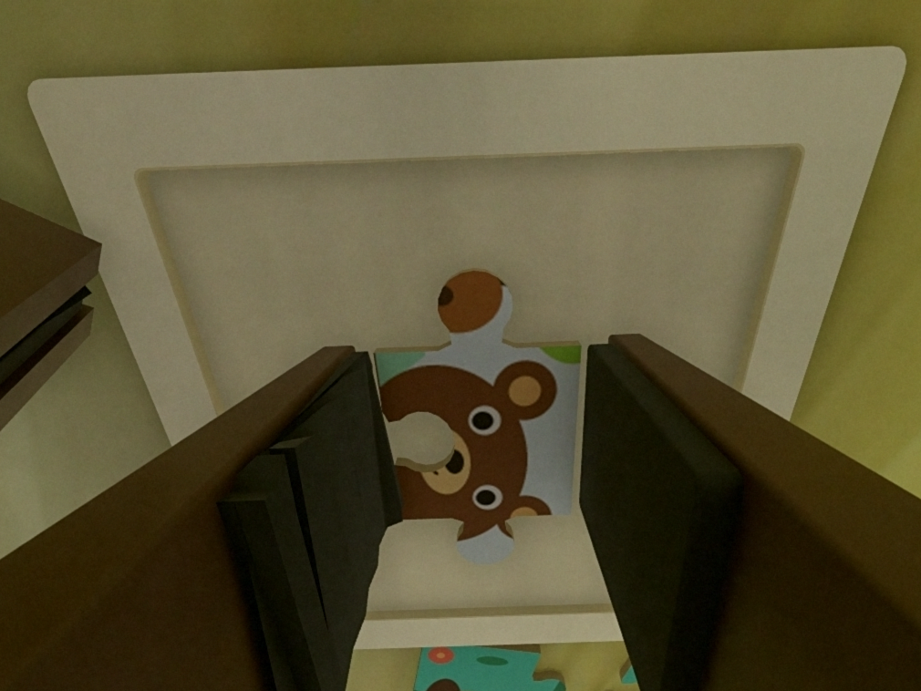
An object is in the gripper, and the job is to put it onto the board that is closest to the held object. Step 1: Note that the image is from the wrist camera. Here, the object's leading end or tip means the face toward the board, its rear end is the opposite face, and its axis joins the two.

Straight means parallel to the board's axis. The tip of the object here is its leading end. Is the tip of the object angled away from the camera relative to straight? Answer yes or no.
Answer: yes
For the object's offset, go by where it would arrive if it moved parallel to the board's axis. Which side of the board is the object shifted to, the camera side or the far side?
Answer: The camera side, 6.4 mm.
